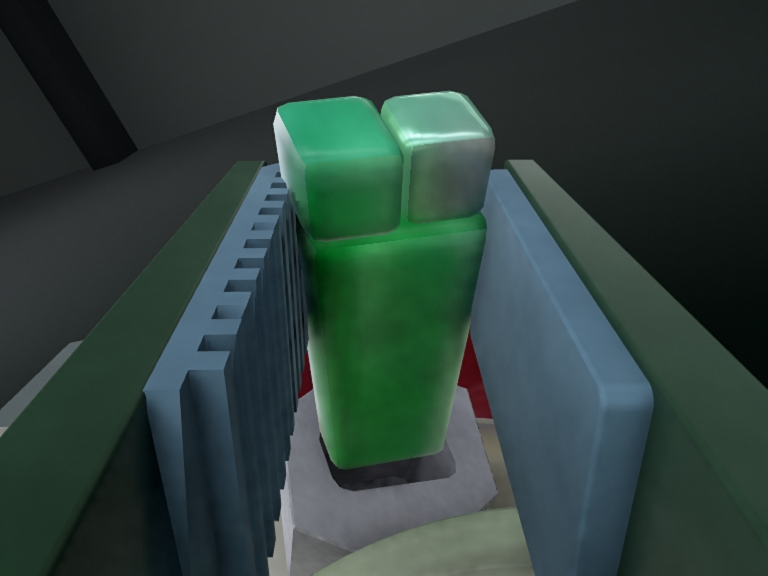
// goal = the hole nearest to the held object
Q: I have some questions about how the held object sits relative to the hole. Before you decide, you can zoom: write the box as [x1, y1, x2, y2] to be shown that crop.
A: [170, 150, 590, 570]
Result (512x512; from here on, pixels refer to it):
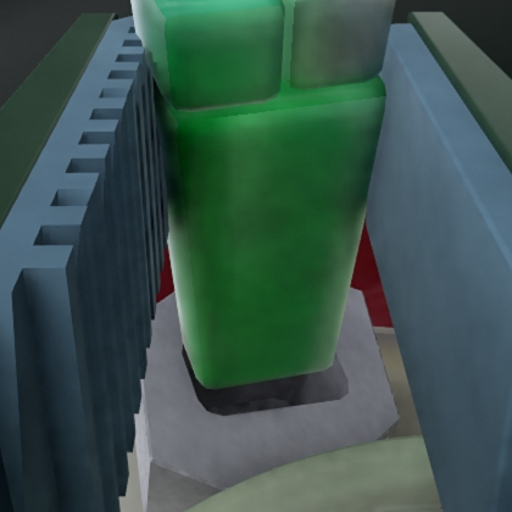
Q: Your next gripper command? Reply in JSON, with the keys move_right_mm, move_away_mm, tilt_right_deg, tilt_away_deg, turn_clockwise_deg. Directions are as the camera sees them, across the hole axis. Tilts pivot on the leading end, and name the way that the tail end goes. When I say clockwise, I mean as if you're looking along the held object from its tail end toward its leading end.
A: {"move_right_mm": 1.9, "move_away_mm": -0.2, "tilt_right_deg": 6, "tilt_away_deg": 2, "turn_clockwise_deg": 0}
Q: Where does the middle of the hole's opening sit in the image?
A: [265, 368]
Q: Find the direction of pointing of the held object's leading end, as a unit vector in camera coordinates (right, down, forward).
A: [-0.03, 0.59, 0.81]
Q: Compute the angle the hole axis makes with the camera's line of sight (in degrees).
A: 23 degrees
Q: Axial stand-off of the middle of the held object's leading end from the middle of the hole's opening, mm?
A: 3.2 mm
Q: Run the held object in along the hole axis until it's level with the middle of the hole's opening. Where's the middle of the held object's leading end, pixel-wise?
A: [254, 363]
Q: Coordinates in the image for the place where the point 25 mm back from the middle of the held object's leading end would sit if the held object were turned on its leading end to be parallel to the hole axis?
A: [281, 280]
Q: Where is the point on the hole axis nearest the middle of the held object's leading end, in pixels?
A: [268, 360]
